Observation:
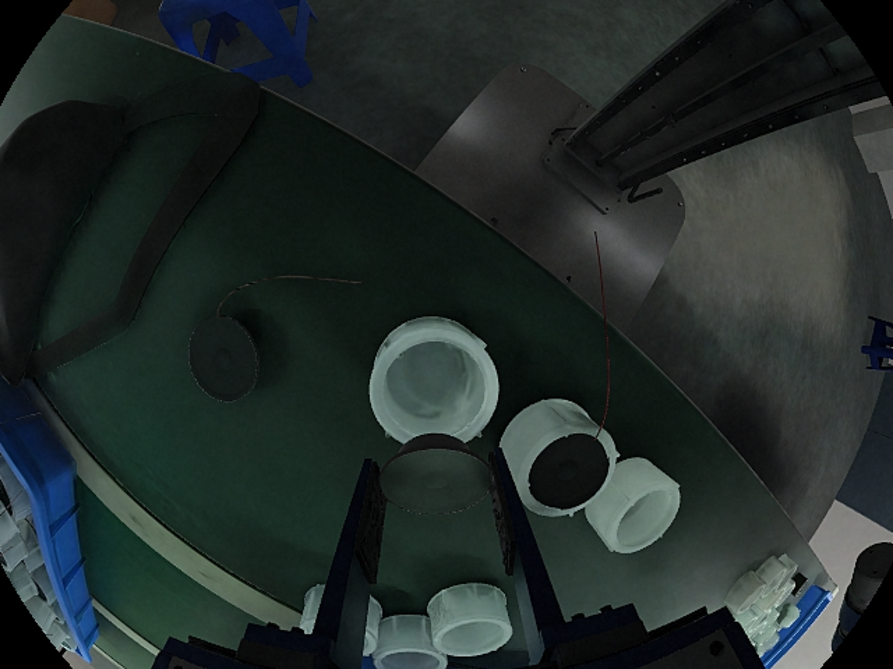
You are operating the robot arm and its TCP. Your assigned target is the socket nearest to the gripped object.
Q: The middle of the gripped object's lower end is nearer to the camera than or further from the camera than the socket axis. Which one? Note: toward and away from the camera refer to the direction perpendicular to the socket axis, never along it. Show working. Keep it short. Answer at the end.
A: Leading end at (434, 454), socket at (434, 392)
Gap along the axis ≈ 5.2 mm
Pushed straight in, it lands at (433, 449)
Its miss has a component of 56.2 px further from the camera
Scale that way ≈ 1.87 px/mm
Offset = 56.2 / 1.87 = 30.1 mm
So: Further

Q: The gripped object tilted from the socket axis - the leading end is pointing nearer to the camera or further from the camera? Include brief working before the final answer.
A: Leading end at (434, 454)
10 mm back along its center line: (435, 470)
If it were straight, that would be at (435, 464)
The difference has a component of 6.5 px further from the camera
At about 1.83 px/mm, that's 6.5 / 1.83 = 3.6 mm
Its rear end leans asin(3.6 / 10) = 21° that way, so its leading end points nearer to the camera
So: Nearer

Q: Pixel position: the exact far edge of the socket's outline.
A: (441, 439)

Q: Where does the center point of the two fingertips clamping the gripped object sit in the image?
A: (435, 477)

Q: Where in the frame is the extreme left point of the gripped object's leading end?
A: (400, 456)

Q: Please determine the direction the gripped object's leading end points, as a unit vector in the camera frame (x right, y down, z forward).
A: [-0.06, -0.48, 0.88]

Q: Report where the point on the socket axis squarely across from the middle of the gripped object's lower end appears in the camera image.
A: (435, 396)
